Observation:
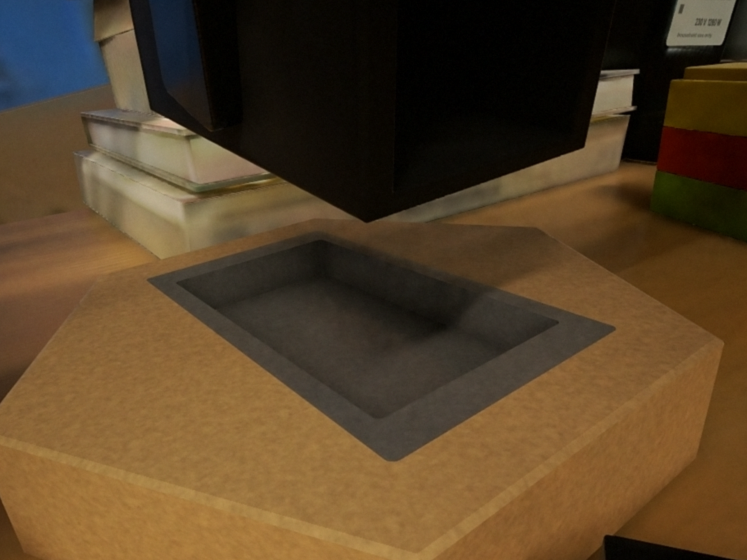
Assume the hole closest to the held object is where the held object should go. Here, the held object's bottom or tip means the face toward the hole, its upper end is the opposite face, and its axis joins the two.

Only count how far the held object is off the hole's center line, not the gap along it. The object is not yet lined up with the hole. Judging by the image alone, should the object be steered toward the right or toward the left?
Toward the left
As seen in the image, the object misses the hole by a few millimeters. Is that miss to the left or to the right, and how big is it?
To the right, 1.0 mm
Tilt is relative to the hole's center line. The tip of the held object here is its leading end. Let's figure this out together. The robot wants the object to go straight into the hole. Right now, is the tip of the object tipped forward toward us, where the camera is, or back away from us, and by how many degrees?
Back away from us, 9 degrees.
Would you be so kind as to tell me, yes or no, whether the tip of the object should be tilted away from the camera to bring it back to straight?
No
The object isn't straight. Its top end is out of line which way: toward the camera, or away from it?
toward
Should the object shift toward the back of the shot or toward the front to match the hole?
Toward the back
